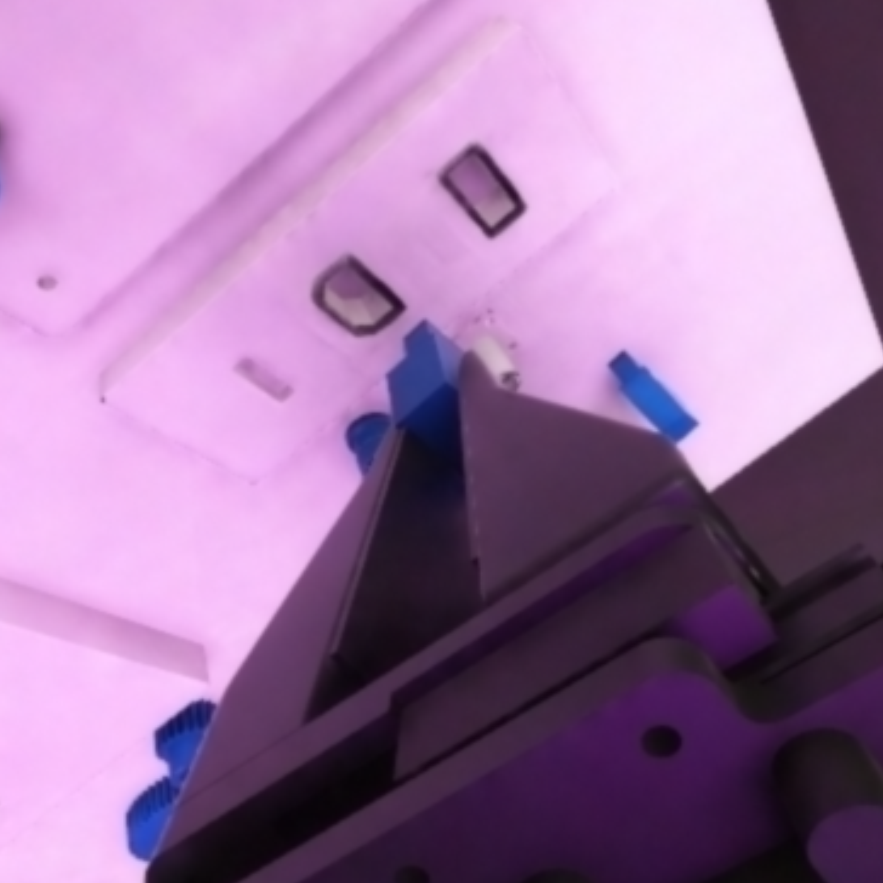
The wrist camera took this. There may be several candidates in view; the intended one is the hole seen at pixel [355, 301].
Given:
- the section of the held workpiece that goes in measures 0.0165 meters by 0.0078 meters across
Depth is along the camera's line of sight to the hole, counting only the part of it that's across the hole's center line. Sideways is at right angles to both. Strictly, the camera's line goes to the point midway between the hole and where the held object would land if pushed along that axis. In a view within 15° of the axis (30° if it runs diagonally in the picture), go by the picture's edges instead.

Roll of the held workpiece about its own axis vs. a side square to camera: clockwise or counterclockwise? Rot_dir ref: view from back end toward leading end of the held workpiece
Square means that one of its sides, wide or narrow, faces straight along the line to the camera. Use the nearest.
counterclockwise
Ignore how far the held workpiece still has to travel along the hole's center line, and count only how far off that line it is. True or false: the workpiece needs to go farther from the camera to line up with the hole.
True
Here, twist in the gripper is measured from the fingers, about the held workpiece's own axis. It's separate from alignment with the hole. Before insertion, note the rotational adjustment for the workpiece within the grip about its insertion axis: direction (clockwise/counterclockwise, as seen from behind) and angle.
Clockwise, 5°
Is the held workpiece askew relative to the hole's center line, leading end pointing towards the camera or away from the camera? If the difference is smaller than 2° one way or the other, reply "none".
away
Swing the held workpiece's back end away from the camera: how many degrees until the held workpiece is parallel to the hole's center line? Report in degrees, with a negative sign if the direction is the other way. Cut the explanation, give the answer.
12
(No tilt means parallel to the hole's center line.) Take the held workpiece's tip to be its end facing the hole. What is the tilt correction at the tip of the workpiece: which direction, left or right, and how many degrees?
Left, 8°
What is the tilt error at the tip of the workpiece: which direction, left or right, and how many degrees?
Right, 8°
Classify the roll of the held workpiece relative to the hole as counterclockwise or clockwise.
counterclockwise
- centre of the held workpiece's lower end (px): [439, 355]
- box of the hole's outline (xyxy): [324, 265, 392, 327]
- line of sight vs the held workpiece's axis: 33°
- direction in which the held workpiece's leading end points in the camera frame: [-0.12, -0.51, 0.85]
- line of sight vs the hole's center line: 38°
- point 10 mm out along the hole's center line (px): [368, 326]
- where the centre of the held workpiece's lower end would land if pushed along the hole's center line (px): [391, 274]
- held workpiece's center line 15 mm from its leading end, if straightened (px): [468, 405]
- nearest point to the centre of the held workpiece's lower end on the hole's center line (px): [398, 385]
